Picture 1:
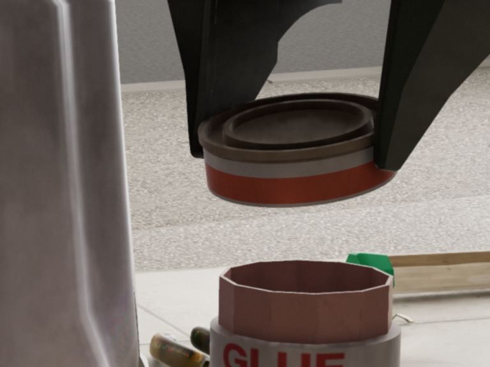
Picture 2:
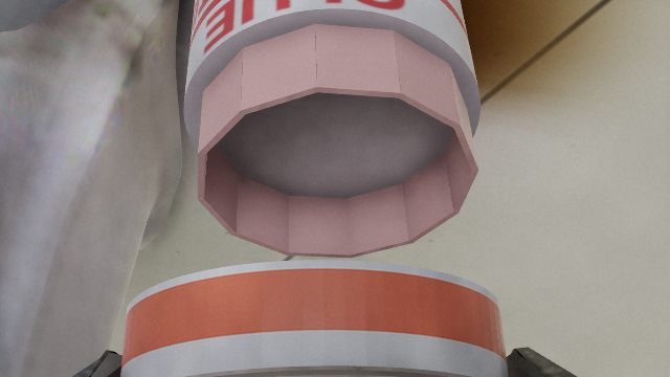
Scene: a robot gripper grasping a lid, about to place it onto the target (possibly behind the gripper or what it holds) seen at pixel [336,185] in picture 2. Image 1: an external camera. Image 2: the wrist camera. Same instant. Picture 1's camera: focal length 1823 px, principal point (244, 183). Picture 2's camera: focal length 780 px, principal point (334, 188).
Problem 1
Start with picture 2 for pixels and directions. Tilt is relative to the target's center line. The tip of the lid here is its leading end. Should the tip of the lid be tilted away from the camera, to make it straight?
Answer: Yes
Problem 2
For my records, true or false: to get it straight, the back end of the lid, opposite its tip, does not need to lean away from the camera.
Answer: True
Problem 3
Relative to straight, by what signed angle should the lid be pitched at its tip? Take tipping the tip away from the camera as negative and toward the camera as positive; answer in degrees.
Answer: -11.8°
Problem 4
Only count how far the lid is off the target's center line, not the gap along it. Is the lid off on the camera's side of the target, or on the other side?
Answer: the camera's side
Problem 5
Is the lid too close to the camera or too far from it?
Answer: Too close
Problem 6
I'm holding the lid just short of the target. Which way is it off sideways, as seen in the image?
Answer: Left.
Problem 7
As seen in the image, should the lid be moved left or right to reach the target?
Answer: Right
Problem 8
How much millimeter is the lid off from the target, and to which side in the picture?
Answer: 5.3 mm to the left
